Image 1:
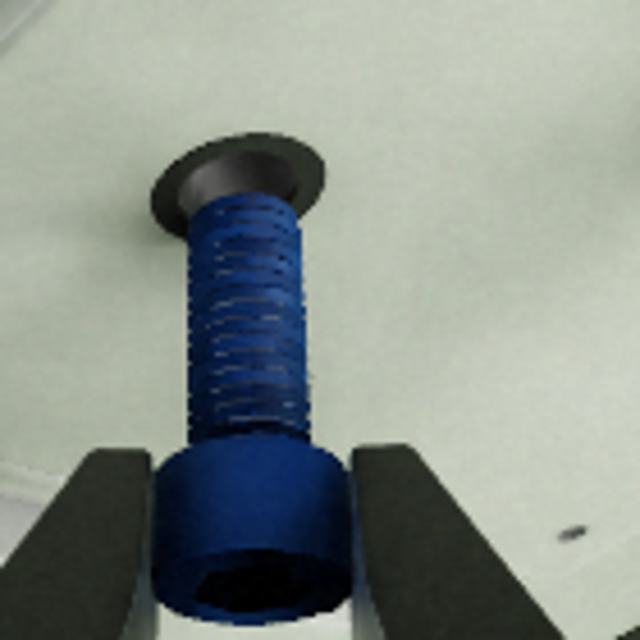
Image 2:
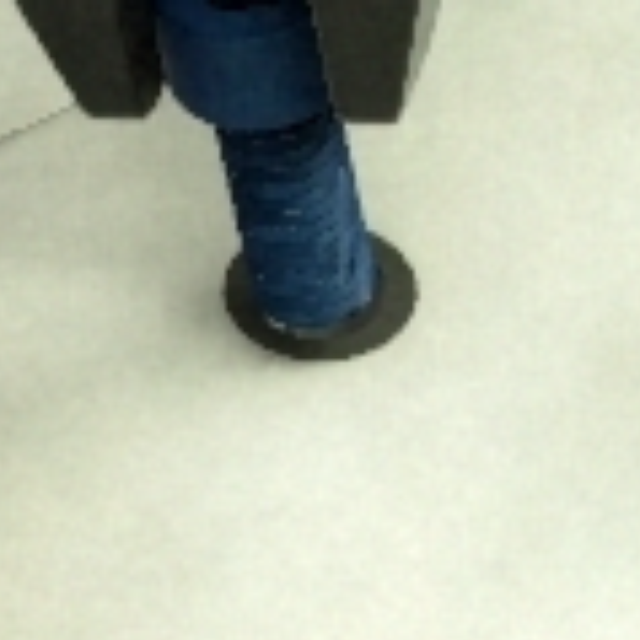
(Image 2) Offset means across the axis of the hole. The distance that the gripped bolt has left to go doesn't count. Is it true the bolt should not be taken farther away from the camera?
No
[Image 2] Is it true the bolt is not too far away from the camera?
Yes
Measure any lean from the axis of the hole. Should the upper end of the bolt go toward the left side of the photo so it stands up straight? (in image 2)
No
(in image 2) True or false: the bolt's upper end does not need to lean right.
false
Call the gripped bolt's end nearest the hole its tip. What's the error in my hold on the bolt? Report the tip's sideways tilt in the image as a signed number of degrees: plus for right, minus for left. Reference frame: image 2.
10.3°
